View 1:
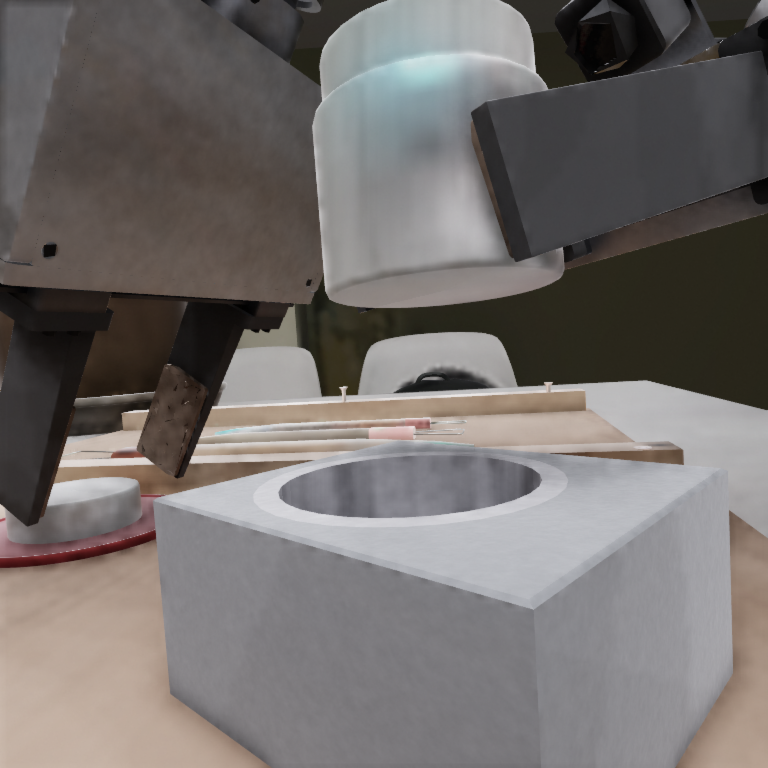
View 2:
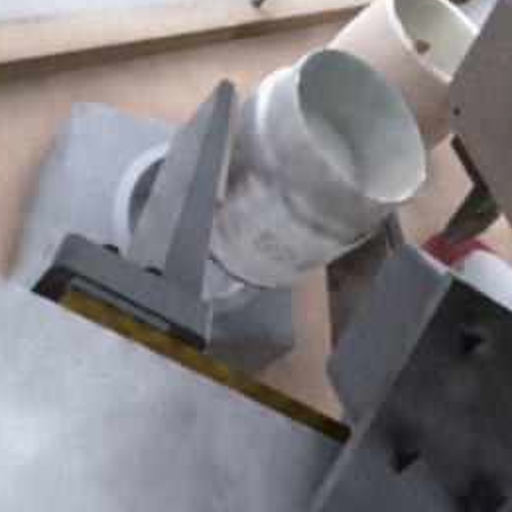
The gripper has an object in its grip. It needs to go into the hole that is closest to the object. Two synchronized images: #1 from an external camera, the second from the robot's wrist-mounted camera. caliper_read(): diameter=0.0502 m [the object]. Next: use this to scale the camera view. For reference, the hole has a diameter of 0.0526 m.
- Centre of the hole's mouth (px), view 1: (408, 480)
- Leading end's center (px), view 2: (255, 202)
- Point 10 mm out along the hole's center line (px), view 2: (213, 206)
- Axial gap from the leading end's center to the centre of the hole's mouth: 39 mm
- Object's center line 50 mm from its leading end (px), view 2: (362, 120)
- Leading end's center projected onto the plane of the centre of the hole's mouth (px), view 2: (196, 257)
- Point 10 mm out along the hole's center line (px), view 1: (405, 431)
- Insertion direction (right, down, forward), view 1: [0.06, 1.00, 0.07]

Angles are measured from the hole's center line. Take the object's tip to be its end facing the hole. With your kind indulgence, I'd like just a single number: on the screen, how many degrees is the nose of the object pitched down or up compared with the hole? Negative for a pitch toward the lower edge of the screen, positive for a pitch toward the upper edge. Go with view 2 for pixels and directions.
+4°

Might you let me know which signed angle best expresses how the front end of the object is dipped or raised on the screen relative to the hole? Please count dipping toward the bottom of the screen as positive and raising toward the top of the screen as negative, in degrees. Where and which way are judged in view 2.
-4°
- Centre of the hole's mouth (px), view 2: (200, 219)

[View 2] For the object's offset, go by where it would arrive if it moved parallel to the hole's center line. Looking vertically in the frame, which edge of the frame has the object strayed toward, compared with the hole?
The bottom edge

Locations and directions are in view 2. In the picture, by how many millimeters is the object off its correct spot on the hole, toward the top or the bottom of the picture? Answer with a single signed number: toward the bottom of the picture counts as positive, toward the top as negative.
+8 mm
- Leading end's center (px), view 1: (443, 291)
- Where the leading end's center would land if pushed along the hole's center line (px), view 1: (453, 468)
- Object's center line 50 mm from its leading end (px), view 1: (424, 60)

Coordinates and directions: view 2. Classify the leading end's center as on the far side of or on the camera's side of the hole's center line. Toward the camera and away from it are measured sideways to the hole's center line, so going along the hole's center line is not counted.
Camera's side

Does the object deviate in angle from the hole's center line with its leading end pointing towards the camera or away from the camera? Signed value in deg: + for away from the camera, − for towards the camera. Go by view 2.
-1
